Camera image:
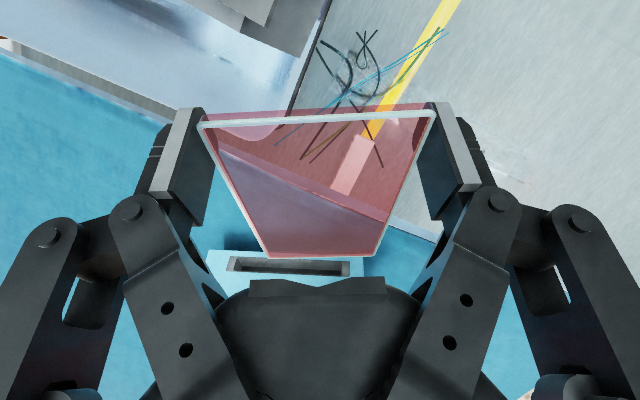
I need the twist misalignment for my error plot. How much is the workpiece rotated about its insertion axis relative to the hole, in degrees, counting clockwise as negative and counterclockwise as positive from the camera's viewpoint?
4°
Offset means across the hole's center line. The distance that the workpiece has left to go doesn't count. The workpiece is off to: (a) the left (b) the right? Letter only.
b
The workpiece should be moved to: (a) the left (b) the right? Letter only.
a
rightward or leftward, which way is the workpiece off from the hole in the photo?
rightward
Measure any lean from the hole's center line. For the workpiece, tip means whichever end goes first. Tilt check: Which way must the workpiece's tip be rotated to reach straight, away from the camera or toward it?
The tip must be rotated 3° toward the camera.
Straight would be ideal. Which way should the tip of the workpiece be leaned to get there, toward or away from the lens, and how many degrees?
Toward the lens, 3°
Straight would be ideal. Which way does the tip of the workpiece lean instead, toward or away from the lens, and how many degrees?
Away from the lens, 3°
